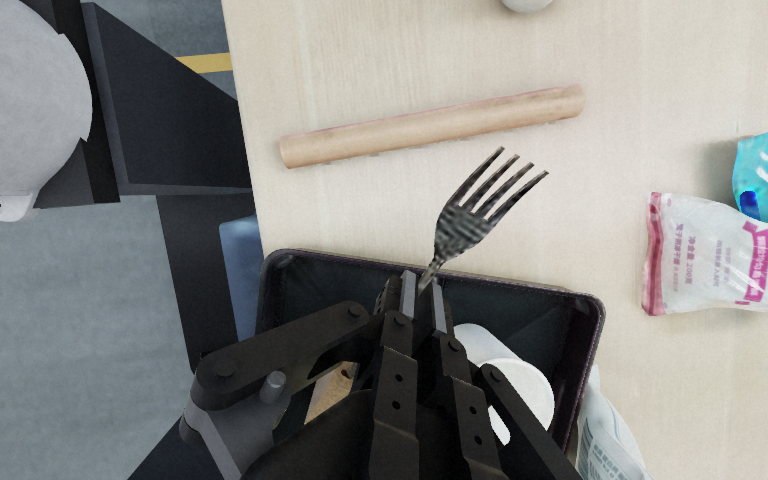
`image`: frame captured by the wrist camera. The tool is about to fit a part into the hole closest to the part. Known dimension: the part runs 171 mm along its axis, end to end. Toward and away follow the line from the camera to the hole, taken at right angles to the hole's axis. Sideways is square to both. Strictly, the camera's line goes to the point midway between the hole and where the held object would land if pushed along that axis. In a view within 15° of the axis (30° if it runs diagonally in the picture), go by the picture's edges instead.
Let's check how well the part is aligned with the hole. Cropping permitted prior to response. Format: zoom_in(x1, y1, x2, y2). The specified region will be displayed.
zoom_in(290, 320, 390, 420)
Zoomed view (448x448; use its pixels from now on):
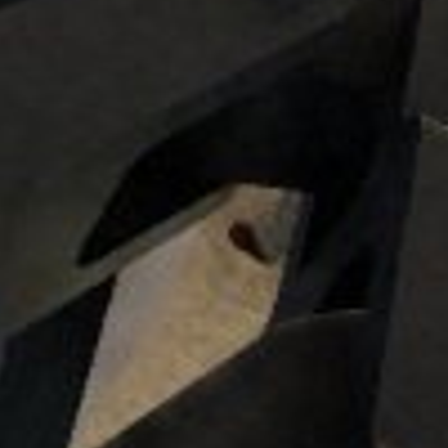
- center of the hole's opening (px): (265, 248)
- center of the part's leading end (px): (272, 257)
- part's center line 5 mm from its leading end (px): (285, 241)
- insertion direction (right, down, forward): [-0.40, 0.73, 0.55]
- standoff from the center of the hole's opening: 2.0 mm
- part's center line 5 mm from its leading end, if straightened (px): (284, 240)
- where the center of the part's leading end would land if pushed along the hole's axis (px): (268, 264)

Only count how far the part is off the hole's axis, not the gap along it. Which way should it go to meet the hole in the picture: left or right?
Left

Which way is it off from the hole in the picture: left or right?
Right

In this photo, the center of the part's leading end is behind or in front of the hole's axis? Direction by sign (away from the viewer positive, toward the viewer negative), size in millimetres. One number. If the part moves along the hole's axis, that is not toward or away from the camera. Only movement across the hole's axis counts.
-1.9
